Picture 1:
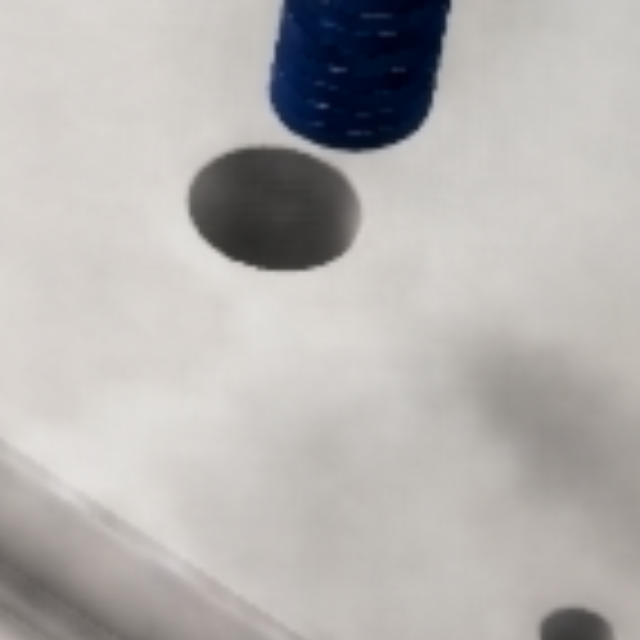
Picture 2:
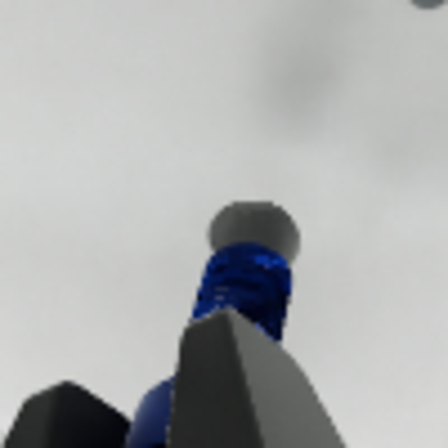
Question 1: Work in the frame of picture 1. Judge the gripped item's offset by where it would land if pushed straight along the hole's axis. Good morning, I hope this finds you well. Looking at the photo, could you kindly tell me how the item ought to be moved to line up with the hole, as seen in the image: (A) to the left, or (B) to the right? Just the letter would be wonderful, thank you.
A
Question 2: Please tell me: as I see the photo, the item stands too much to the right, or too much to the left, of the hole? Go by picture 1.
Too much to the right
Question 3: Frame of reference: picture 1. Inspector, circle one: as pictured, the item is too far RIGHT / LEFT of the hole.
Right
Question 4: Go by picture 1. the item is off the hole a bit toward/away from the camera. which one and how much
toward, 2.5 mm
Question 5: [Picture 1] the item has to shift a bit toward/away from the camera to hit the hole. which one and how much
away, 2.5 mm
